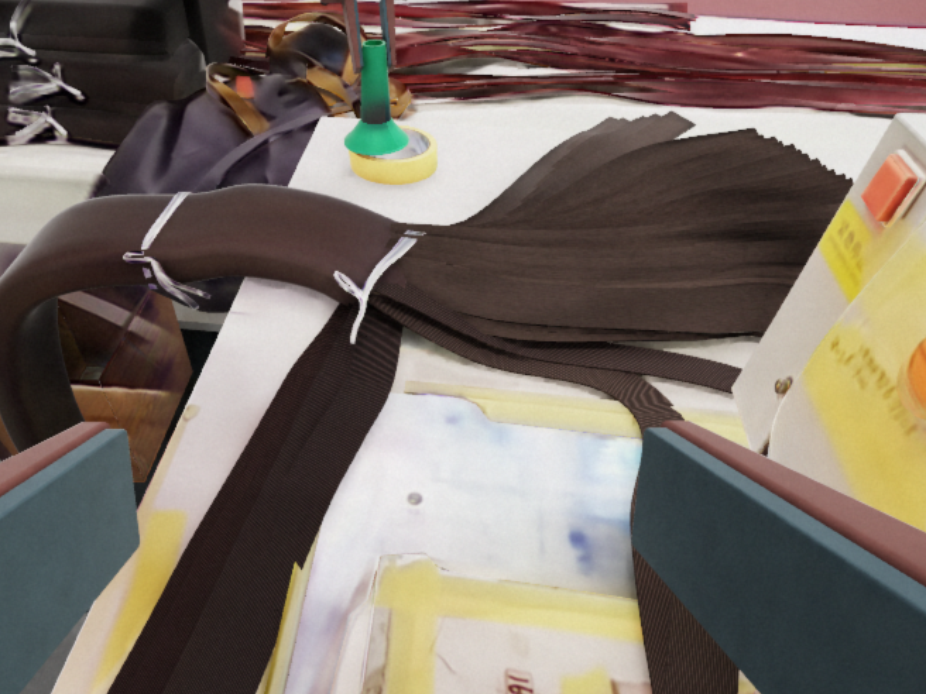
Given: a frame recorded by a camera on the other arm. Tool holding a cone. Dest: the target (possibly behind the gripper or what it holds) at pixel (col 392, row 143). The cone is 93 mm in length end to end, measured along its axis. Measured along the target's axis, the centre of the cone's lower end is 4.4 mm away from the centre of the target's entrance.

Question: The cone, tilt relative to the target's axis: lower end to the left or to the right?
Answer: right
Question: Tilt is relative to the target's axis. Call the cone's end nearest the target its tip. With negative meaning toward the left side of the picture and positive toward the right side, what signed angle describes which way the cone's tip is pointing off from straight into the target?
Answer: +2°
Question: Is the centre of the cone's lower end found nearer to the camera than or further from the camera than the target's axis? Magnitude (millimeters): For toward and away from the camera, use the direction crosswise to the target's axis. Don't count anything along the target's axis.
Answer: Unclear from this view: probably between 10 mm nearer and 4 mm further. A closer look or another angle would help.
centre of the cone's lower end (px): [376, 141]
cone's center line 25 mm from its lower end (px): [375, 117]
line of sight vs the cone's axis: 68°
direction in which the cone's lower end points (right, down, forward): [0.03, 0.69, 0.73]
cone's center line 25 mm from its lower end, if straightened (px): [376, 117]
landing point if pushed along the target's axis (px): [376, 145]
